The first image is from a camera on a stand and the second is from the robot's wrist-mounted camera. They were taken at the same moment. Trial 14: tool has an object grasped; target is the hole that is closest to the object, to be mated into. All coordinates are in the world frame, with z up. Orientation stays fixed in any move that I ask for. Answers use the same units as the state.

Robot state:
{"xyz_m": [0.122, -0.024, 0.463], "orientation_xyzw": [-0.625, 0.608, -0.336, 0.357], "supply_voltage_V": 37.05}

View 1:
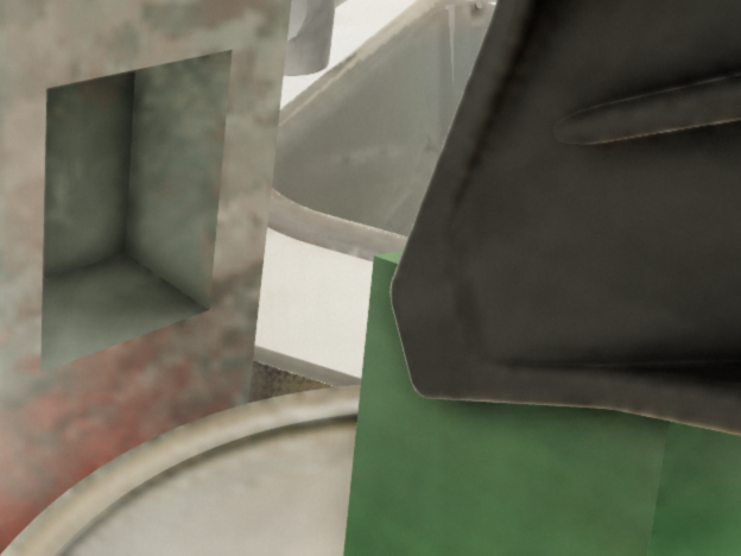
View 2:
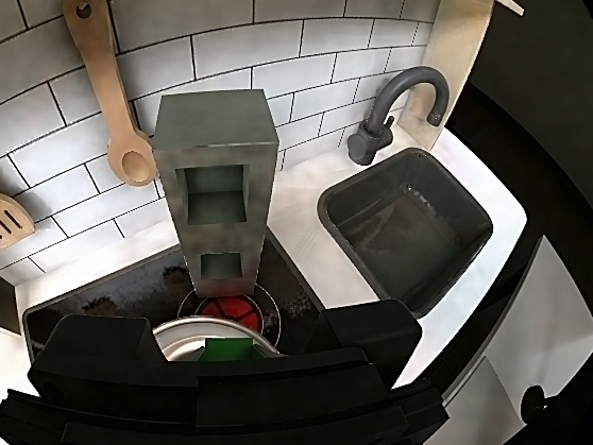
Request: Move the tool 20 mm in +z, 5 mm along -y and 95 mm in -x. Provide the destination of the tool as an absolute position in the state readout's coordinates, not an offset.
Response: [0.027, -0.029, 0.483]
